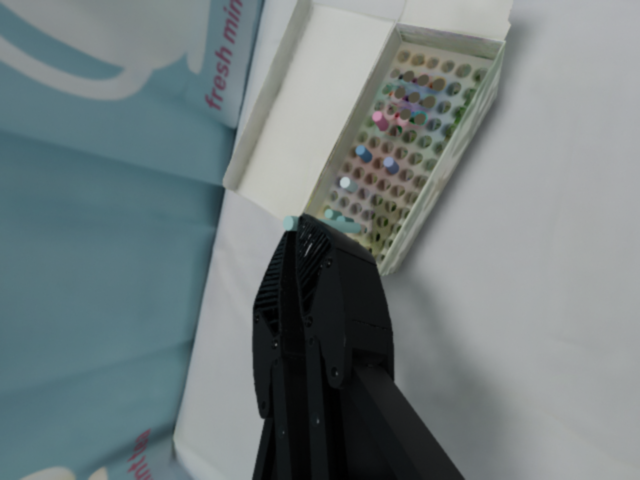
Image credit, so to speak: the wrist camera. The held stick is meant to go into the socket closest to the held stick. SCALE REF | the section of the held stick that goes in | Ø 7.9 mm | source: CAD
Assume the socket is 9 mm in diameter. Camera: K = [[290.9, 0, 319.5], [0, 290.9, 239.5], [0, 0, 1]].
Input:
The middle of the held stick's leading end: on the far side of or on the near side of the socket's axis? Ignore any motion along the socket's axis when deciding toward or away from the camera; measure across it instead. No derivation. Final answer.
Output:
Near side

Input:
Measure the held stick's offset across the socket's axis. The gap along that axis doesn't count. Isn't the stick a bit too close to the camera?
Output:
Yes

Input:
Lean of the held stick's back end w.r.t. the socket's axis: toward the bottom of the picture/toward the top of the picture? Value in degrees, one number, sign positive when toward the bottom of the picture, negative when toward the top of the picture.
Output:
5

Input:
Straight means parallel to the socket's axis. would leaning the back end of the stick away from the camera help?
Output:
no

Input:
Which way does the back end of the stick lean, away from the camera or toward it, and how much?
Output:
Away from the camera, 12 degrees.
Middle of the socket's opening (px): (361, 229)
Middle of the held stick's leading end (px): (356, 228)
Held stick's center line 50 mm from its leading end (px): (312, 224)
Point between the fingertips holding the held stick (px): (302, 221)
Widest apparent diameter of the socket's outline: 11 px
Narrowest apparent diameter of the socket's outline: 10 px
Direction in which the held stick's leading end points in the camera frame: [0.65, 0.01, 0.76]
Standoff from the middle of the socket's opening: 22.1 mm
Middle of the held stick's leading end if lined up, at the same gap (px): (352, 227)
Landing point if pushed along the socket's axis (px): (366, 230)
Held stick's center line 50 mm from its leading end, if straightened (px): (327, 221)
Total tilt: 13°
